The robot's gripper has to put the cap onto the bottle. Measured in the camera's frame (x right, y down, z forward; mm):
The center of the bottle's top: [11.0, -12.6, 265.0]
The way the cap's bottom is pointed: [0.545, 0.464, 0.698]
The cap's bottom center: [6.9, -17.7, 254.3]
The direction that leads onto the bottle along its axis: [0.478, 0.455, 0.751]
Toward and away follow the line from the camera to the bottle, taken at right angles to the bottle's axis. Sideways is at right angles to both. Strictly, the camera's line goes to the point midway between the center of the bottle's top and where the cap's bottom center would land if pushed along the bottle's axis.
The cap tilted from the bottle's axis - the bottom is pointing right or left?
right
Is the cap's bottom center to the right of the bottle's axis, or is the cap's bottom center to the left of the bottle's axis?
right
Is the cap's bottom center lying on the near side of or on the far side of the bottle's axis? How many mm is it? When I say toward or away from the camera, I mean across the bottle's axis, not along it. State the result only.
near side, 2 mm
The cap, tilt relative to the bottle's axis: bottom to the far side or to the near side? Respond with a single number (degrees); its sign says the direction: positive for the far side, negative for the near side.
-4
